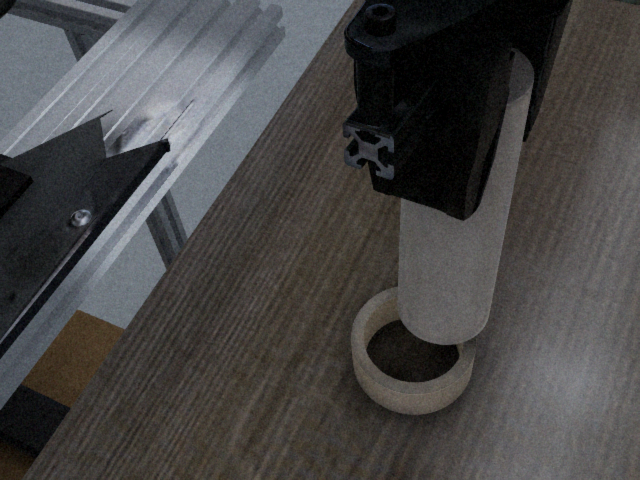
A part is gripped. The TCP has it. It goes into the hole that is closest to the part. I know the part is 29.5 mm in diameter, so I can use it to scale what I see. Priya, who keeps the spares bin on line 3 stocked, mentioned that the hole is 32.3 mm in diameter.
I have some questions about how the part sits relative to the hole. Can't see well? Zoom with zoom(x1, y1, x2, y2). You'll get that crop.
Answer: zoom(310, 170, 580, 440)
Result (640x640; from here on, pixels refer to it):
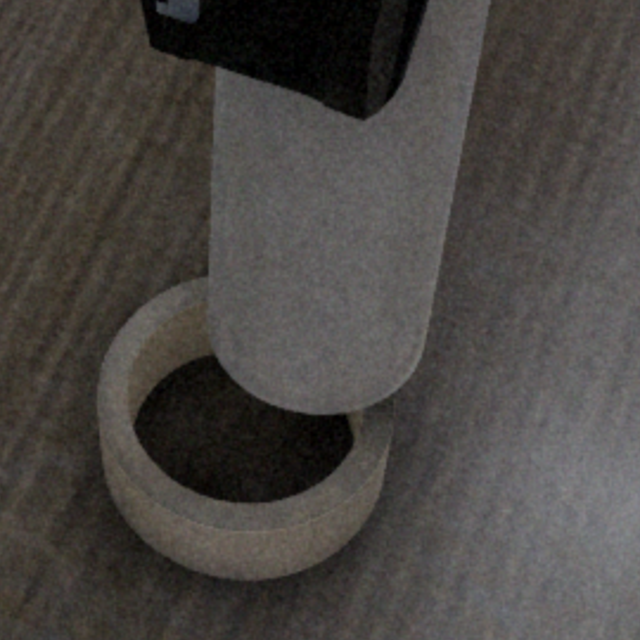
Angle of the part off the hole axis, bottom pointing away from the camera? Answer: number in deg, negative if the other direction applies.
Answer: -5.3
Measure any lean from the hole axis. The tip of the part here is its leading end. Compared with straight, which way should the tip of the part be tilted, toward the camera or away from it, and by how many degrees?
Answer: Away from the camera, 5.3°
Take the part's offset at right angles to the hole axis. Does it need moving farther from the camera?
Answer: No.
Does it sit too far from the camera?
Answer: Yes.
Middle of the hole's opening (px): [244, 395]
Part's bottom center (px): [315, 326]
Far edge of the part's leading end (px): [320, 243]
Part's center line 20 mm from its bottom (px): [325, 233]
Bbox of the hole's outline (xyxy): [128, 296, 363, 502]
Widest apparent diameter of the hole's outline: 236 px
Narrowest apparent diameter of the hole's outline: 205 px
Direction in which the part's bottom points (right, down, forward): [0.06, 0.67, 0.74]
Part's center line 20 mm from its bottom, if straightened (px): [324, 244]
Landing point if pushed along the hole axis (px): [312, 354]
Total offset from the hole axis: 12 mm
